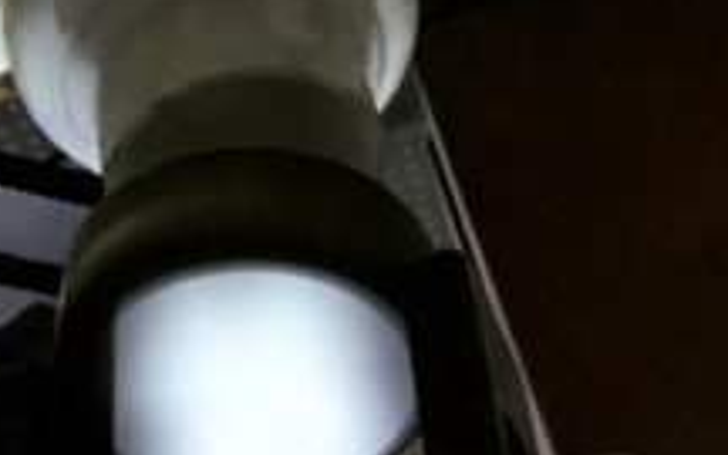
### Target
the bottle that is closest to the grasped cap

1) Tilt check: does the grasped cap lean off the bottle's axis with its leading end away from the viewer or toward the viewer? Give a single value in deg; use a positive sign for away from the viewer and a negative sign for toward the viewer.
7

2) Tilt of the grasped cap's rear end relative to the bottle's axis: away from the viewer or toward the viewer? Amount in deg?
7° toward

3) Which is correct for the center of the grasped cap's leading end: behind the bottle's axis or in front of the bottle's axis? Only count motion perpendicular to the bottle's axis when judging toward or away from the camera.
behind

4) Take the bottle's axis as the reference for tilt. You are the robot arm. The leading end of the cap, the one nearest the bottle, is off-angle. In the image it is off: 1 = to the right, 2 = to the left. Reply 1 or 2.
1

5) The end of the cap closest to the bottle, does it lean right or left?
It leans right.

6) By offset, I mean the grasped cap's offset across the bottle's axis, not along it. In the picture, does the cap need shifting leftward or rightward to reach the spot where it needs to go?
It needs shifting rightward.
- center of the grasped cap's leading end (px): (251,288)
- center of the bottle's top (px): (247,176)
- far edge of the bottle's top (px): (266,268)
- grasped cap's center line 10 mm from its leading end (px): (251,358)
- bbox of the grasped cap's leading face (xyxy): [63, 142, 438, 413]
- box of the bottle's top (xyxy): [103, 66, 386, 272]
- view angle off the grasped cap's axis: 45°
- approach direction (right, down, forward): [-0.17, -0.66, 0.73]
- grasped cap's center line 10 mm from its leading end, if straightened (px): (267,362)
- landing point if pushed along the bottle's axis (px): (236,213)
